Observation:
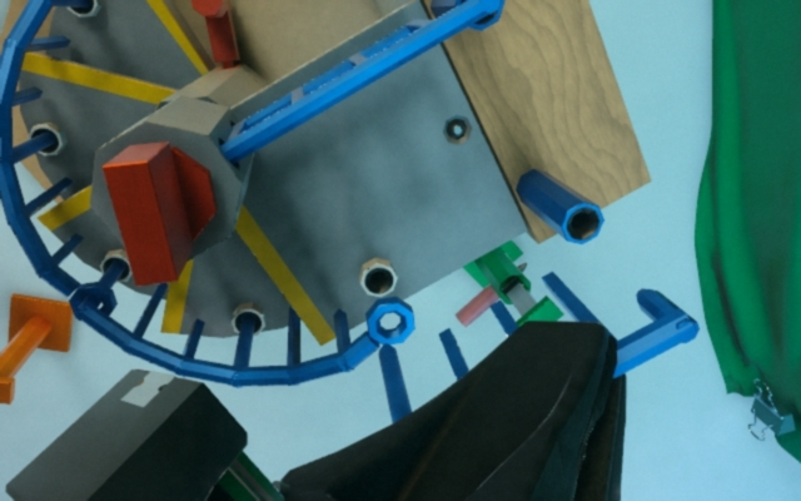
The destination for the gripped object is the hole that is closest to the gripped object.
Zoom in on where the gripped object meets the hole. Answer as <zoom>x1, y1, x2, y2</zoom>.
<zoom>310, 300, 440, 430</zoom>
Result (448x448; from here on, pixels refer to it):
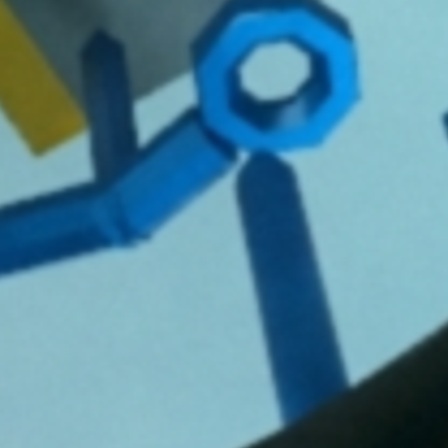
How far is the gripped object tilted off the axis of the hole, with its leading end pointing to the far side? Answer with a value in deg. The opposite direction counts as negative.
+0.3
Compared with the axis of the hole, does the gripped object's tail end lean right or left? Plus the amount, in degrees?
0.7° left
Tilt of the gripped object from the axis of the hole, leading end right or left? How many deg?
0.7° right
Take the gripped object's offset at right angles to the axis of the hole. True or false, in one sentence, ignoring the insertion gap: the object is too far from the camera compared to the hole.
True, it is too far from the camera.
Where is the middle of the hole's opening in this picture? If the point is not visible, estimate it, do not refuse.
[278, 82]
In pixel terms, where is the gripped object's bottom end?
[260, 161]
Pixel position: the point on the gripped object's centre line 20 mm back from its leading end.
[288, 284]
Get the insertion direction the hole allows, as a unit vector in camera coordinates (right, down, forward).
[-0.16, -0.38, 0.91]
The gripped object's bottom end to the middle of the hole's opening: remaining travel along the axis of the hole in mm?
7 mm
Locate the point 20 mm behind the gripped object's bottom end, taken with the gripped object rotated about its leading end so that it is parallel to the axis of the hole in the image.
[291, 284]
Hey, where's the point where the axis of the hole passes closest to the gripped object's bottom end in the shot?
[289, 119]
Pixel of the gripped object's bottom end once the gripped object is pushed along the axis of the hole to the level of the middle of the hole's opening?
[251, 122]
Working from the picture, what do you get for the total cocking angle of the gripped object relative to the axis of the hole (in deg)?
0.8
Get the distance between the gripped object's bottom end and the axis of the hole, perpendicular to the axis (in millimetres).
5
